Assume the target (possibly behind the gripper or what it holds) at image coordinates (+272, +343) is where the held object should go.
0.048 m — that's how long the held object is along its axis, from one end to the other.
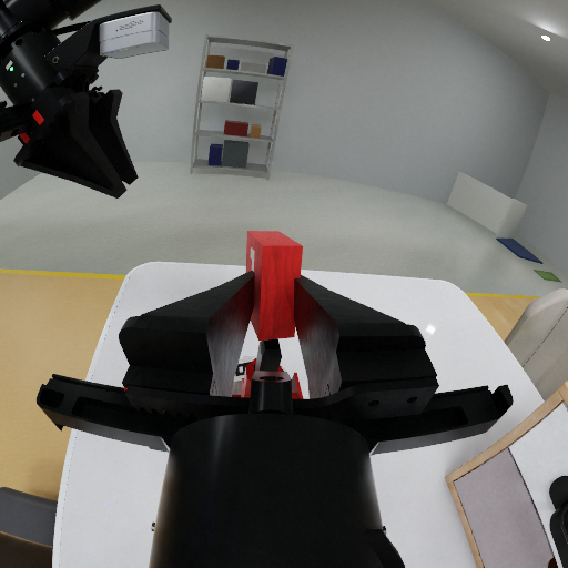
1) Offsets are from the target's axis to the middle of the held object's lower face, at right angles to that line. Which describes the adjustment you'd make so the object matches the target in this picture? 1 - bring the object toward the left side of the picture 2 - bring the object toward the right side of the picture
2
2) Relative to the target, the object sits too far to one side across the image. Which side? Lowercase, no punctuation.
left
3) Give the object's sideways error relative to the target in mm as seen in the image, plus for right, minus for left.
-5.1 mm
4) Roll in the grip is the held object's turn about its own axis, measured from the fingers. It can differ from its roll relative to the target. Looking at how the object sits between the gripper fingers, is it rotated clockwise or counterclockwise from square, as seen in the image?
Counterclockwise
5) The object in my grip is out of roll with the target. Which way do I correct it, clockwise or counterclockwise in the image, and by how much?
Clockwise, by 10.0°.
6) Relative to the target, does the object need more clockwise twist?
Yes.
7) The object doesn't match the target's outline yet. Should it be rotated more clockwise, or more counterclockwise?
It should be rotated more clockwise.
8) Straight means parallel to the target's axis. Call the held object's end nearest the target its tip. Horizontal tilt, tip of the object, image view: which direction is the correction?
Left
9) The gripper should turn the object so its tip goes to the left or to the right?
So the tip goes to the left.
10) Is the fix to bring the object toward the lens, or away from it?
Toward the lens, 5.0 mm.
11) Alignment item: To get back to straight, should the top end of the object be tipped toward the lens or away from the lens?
The top end should be tipped 16.2° toward the lens.
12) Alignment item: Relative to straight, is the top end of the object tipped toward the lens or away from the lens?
The top end is tipped 16.2° away from the lens.
